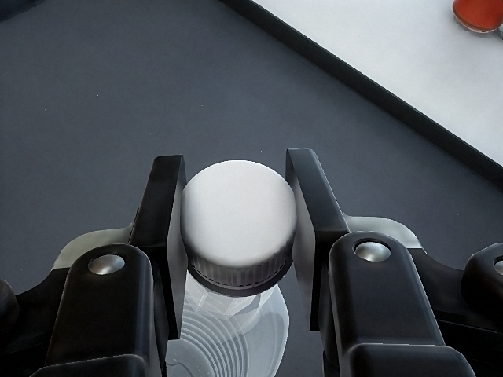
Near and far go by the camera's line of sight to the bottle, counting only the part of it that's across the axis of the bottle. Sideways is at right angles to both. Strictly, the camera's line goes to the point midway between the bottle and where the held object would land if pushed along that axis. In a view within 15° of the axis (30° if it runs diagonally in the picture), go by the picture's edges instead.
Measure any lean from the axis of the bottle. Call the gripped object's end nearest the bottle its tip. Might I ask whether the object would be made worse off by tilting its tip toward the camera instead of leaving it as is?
No
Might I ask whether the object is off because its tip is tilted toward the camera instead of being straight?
No
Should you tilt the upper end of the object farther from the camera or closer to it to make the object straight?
farther
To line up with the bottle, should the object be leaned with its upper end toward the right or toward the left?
Its upper end should be leaned toward the right.
